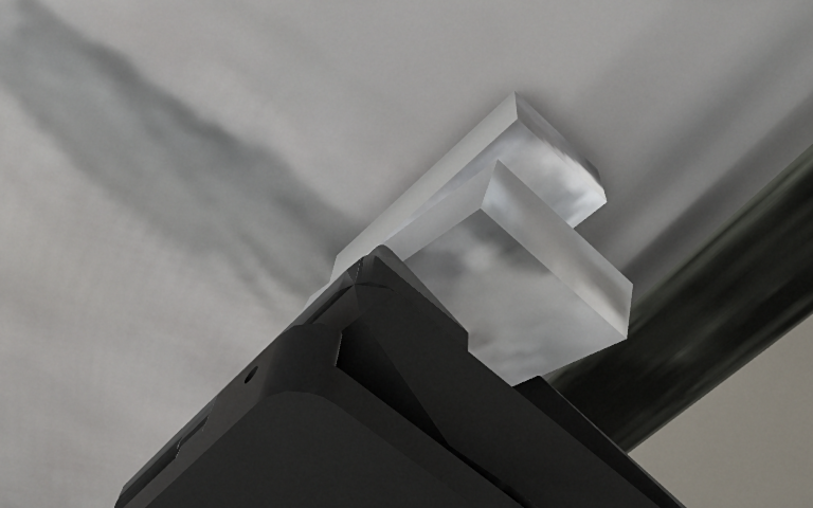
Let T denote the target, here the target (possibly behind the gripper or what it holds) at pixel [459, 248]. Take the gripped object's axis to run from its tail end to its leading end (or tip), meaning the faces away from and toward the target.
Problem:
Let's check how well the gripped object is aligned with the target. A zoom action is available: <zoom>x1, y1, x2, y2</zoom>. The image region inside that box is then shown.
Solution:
<zoom>250, 48, 710, 508</zoom>
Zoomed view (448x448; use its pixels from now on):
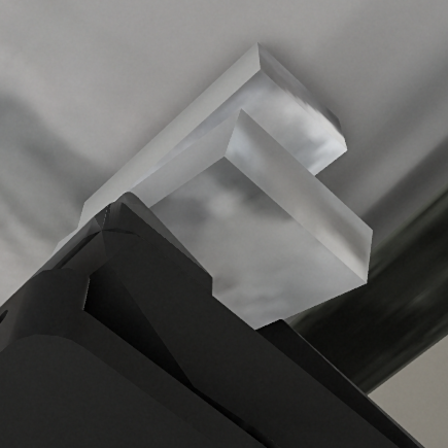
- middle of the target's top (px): (203, 195)
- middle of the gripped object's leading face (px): (200, 236)
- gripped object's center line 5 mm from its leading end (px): (195, 250)
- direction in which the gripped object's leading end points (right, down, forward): [0.29, -0.66, 0.69]
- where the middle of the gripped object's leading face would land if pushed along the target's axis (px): (202, 190)
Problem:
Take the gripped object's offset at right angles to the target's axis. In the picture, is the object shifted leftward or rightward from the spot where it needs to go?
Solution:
It's shifted leftward.
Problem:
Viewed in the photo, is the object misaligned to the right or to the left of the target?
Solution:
Left
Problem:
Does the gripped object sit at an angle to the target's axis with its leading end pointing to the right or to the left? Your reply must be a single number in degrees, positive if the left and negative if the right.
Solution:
-12.5
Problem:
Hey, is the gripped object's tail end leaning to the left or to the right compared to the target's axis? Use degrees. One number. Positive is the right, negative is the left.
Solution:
-12.5
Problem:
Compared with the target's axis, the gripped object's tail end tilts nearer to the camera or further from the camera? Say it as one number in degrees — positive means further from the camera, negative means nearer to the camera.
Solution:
9.0
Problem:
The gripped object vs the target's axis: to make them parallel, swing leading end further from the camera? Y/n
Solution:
yes
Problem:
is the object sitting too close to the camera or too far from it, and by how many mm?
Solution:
too close to the camera, 1.8 mm
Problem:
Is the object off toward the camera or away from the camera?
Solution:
toward the camera
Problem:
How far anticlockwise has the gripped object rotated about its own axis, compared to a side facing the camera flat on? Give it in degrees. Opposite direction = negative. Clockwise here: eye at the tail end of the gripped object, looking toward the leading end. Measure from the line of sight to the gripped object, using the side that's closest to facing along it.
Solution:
-29.4
